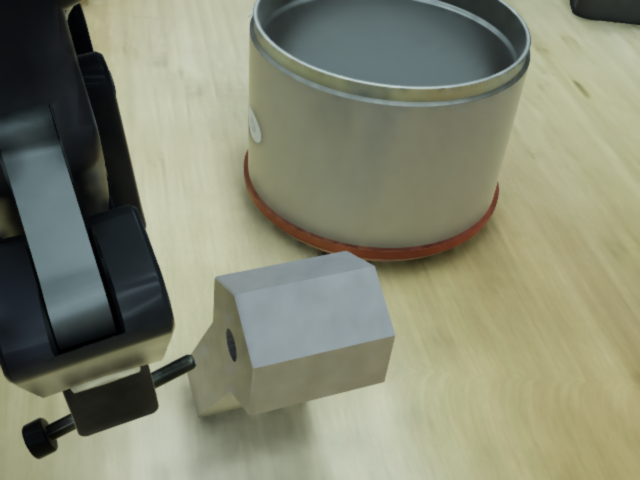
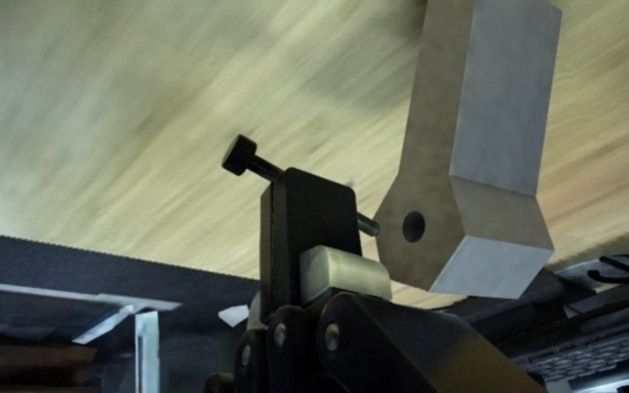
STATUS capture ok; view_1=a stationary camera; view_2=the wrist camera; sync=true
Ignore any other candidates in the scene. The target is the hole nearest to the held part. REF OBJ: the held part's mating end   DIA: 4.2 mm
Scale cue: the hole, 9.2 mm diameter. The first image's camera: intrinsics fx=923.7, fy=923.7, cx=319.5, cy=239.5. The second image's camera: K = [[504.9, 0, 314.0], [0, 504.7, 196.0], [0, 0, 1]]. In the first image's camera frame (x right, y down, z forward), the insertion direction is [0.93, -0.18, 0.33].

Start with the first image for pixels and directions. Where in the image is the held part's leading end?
(193, 359)
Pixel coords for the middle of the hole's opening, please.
(231, 345)
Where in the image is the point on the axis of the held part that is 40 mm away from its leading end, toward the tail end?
(55, 430)
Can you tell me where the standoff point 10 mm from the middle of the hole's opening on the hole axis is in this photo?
(195, 353)
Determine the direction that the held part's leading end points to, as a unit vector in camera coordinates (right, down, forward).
[0.89, -0.45, 0.08]
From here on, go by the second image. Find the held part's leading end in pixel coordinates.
(377, 231)
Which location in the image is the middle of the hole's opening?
(413, 226)
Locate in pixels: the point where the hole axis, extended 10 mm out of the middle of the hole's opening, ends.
(387, 222)
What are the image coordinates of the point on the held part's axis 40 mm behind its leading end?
(253, 163)
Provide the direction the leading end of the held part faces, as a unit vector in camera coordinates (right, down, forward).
[0.83, 0.46, 0.32]
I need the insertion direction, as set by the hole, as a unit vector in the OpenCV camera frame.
[0.83, 0.16, 0.54]
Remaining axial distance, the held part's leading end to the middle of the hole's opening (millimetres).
11.4 mm
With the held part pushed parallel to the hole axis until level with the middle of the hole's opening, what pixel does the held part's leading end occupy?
(406, 235)
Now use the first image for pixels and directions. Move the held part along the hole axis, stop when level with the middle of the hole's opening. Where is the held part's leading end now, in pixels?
(235, 350)
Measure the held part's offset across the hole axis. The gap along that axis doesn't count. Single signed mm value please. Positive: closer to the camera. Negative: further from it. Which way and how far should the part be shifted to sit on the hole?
-3.2
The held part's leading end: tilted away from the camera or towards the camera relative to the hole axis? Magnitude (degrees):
Towards, 16.2 deg
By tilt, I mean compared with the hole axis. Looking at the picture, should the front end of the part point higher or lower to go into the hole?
lower
